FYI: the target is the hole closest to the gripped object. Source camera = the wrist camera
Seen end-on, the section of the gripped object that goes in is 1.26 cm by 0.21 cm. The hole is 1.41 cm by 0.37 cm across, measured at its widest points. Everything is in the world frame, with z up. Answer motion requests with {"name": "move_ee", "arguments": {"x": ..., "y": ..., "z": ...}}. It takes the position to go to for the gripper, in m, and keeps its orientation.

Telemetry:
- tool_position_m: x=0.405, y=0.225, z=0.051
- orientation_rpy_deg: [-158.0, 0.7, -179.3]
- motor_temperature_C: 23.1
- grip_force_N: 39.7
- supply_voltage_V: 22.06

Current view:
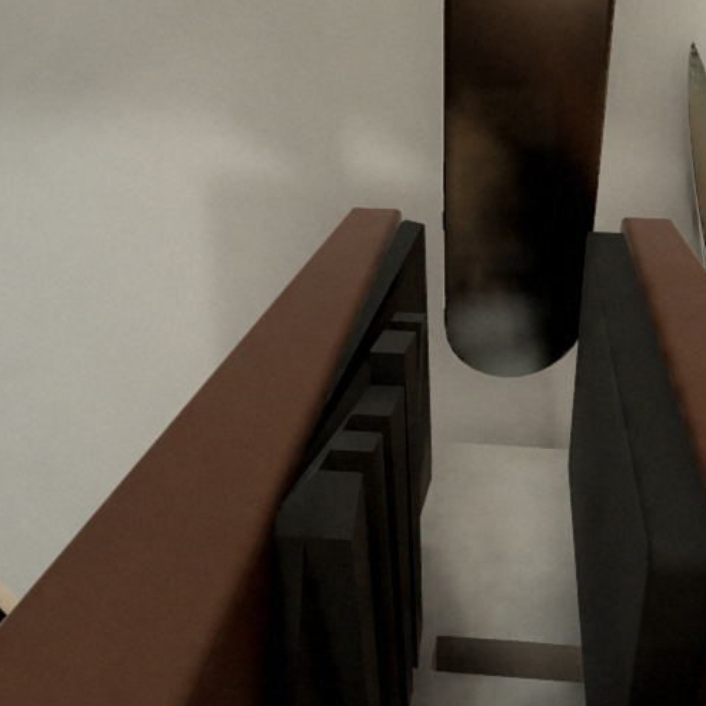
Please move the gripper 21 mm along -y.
{"name": "move_ee", "arguments": {"x": 0.405, "y": 0.204, "z": 0.051}}
